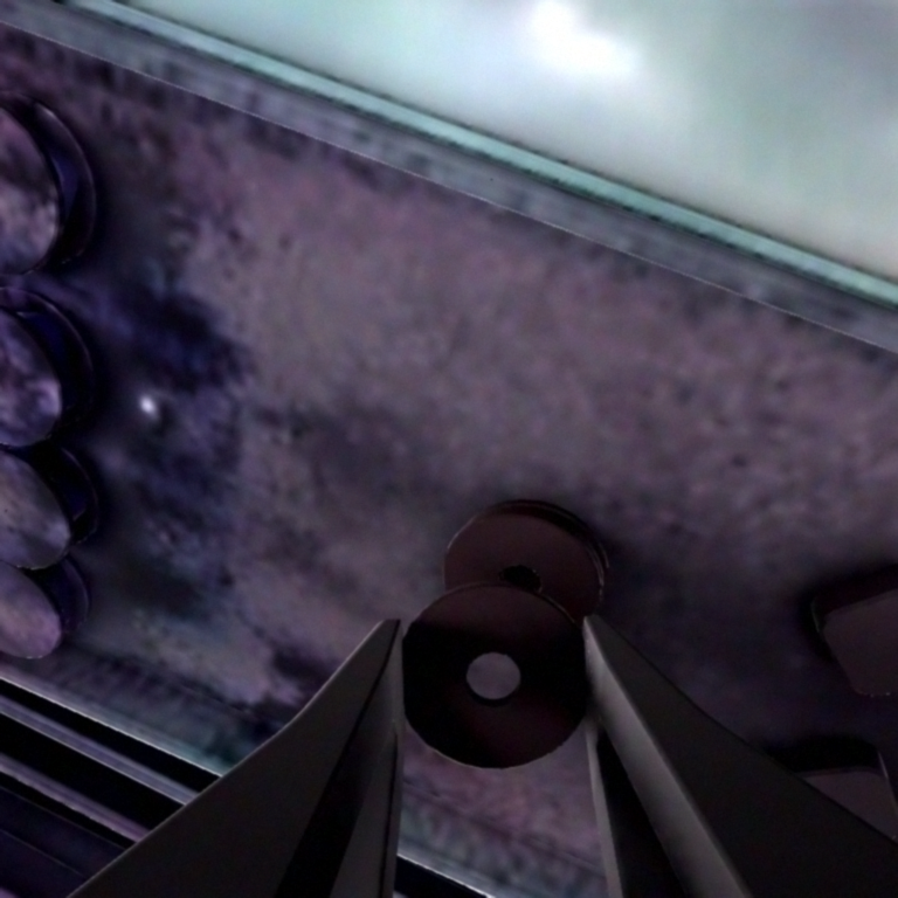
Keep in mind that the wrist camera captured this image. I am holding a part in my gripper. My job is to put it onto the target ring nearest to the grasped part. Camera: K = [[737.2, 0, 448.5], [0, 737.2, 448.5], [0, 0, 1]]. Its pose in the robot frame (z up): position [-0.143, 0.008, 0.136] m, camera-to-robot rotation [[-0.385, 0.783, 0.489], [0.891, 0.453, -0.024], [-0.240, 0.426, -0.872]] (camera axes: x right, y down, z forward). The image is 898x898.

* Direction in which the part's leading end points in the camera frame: [0.04, -0.14, 0.99]
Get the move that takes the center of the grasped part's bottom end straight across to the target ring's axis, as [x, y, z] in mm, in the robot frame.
[2.3, 0.8, 0.0]
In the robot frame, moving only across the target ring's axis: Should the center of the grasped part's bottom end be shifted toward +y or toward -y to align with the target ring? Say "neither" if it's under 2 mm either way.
neither
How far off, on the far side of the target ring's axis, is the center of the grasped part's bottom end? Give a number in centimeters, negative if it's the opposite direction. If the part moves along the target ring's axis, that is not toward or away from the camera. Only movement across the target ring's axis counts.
-0.24
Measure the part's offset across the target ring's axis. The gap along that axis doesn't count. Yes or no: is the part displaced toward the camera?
Yes
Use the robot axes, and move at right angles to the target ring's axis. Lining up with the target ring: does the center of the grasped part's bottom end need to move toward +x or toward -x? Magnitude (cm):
0.23 cm +x
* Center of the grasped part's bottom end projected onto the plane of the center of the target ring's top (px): [520, 573]
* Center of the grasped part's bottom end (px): [493, 673]
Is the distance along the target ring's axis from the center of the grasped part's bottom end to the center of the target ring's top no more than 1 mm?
No
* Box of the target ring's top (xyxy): [442, 515, 600, 647]
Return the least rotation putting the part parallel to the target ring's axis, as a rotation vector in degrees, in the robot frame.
[3, 21, 0]
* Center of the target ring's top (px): [519, 584]
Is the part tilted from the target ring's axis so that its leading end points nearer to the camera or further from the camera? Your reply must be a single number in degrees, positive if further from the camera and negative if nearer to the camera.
+20
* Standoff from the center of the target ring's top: 2.62 cm
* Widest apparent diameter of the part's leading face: 194 px
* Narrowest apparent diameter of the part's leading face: 182 px
